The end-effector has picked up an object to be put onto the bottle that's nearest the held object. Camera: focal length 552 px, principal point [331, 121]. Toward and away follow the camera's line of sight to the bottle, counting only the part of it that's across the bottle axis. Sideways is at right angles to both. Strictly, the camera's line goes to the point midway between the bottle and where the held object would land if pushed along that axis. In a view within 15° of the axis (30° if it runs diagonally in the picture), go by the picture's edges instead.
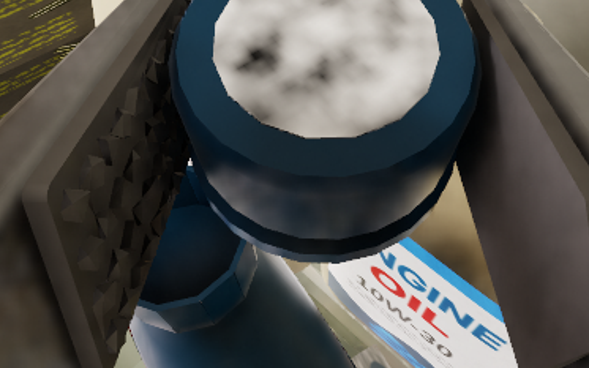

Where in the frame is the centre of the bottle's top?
[172, 232]
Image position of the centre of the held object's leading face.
[323, 135]
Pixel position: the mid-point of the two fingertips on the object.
[325, 54]
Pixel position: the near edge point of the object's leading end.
[372, 255]
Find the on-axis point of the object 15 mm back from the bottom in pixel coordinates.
[325, 84]
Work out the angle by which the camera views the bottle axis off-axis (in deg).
26
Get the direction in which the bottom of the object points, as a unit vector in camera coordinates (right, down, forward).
[-0.03, 0.50, 0.87]
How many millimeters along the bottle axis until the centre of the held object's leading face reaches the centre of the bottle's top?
47.1 mm
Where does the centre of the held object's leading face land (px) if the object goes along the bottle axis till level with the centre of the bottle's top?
[323, 241]
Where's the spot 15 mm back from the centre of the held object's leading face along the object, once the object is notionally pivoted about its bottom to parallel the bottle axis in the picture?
[324, 79]
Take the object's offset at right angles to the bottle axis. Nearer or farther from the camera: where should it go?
farther
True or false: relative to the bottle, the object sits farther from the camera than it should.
False
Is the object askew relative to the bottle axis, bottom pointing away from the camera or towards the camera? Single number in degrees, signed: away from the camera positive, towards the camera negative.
+3
